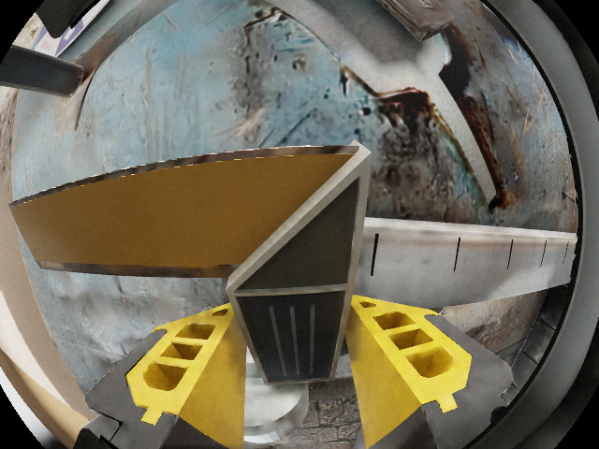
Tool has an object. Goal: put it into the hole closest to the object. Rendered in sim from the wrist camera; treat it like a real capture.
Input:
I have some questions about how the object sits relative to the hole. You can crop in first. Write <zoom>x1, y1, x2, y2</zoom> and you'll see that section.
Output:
<zoom>120, 100, 460, 440</zoom>
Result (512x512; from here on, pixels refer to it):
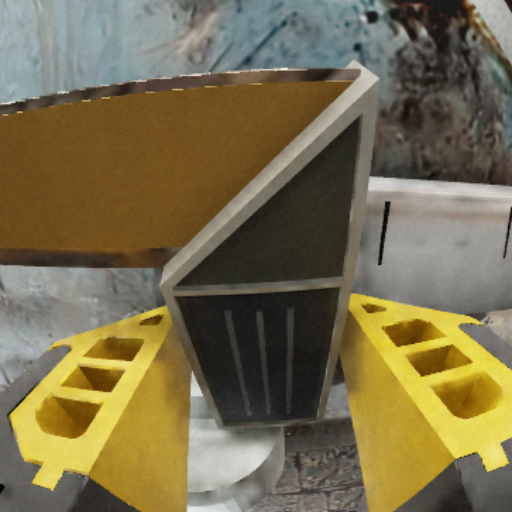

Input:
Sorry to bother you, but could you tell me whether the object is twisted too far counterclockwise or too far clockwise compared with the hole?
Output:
Counterclockwise

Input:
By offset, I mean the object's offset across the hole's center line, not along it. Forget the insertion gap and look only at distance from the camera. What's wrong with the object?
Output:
Too close to the camera.

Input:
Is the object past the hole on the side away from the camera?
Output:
No

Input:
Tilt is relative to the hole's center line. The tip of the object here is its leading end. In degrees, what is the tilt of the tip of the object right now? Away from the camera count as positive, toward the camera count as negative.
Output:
+8°

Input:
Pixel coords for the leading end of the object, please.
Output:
x=269, y=411

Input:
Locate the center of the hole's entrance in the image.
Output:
x=193, y=412

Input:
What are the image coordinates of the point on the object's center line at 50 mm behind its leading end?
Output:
x=263, y=347

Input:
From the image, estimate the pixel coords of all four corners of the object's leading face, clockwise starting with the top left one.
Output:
x=219, y=397, x=317, y=391, x=322, y=422, x=218, y=428

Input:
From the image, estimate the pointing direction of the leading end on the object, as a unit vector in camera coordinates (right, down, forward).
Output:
[0.03, 0.85, 0.53]

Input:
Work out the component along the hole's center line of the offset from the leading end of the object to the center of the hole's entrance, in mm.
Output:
3.2 mm

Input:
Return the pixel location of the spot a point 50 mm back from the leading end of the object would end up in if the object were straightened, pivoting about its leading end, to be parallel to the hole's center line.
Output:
x=259, y=328

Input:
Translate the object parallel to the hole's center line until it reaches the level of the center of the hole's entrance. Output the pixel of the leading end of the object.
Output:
x=269, y=414

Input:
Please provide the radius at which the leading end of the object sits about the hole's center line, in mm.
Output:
31.3 mm
